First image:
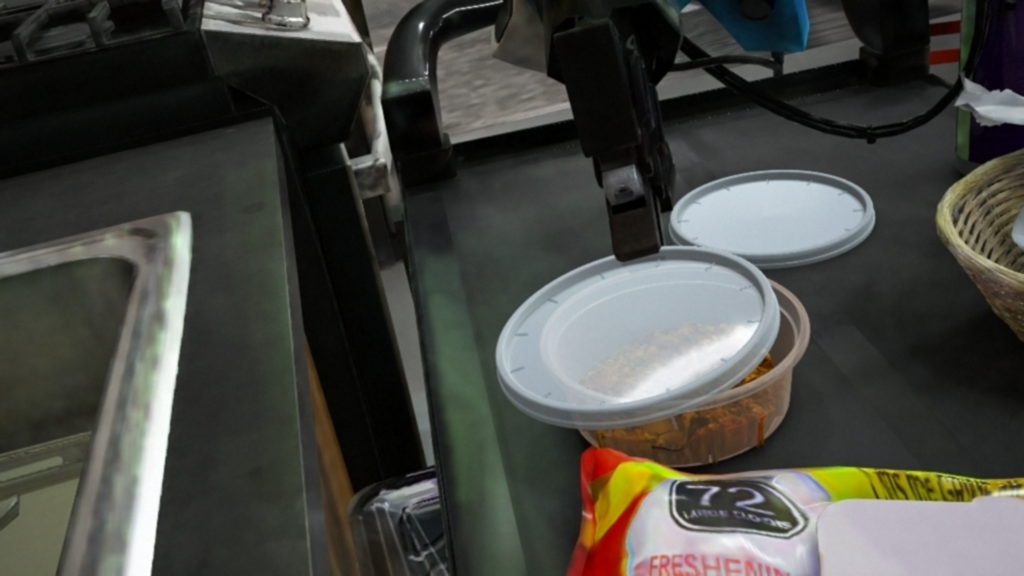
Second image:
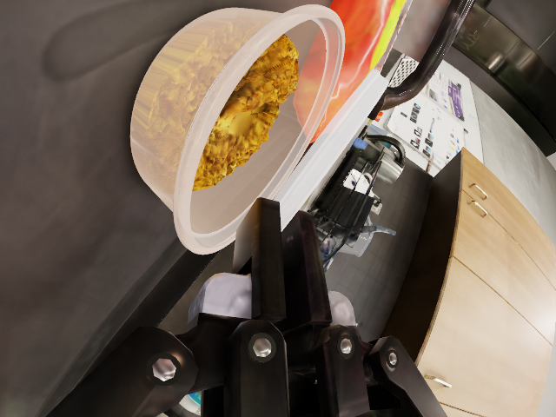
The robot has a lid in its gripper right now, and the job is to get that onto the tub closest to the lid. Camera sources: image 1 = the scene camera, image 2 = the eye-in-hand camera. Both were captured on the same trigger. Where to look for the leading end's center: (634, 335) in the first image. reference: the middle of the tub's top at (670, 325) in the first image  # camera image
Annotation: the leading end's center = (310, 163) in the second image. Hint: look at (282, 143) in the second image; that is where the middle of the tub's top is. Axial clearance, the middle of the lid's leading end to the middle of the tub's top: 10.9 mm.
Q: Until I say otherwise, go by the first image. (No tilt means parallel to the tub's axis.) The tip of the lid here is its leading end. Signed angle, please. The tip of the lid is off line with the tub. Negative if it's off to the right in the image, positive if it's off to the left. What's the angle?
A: -7.2°
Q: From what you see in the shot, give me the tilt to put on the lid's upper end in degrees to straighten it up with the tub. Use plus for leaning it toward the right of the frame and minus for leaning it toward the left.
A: 7.2°
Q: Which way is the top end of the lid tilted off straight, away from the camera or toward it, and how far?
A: Toward the camera, 2.1 degrees
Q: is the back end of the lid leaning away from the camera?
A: no
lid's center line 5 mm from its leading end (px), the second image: (317, 168)
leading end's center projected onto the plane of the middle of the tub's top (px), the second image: (293, 153)
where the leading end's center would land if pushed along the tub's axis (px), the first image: (637, 357)
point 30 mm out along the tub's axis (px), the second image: (342, 179)
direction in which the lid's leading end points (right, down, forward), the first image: [0.29, 0.83, 0.47]
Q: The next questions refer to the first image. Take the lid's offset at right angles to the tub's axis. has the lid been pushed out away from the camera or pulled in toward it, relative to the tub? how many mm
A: pulled in toward the camera, 22.5 mm
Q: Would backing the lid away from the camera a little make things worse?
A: No
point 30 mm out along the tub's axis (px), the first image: (663, 266)
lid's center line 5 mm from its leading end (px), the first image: (631, 325)
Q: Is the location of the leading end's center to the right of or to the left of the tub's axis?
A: left
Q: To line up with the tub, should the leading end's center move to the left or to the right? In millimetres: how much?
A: right, 15.7 mm
